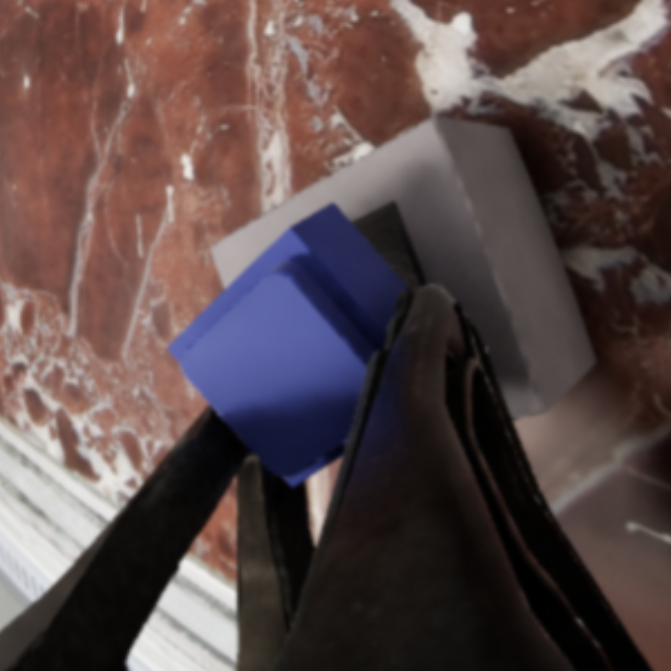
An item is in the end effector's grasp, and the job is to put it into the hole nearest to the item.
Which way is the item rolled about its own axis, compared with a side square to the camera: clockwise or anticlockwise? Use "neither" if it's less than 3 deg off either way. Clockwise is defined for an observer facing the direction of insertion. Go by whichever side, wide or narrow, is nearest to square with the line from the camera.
clockwise
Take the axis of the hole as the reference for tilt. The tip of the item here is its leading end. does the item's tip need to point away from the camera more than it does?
no
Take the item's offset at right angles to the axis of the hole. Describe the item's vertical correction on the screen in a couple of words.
Move it down
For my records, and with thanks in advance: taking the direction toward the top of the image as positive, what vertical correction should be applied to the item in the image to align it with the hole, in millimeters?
-1.1 mm
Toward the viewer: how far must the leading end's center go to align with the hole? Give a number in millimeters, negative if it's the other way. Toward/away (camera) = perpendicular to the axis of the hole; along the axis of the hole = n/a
-2.8
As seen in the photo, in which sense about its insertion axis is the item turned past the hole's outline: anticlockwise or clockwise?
anticlockwise
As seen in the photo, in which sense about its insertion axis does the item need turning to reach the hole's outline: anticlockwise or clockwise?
clockwise
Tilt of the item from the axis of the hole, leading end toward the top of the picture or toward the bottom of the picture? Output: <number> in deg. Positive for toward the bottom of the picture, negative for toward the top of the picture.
-14
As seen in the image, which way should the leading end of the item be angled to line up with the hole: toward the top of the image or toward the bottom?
bottom
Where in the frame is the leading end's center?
(331, 325)
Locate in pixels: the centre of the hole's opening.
(355, 323)
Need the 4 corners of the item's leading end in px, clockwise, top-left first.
(218, 309), (333, 200), (456, 344), (328, 433)
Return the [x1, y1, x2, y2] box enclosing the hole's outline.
[269, 211, 455, 420]
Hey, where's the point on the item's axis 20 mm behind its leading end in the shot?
(288, 372)
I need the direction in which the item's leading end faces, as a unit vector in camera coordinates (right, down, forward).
[0.34, -0.37, 0.86]
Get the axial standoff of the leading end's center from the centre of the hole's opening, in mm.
10.7 mm
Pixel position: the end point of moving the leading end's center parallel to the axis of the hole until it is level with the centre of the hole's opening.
(364, 314)
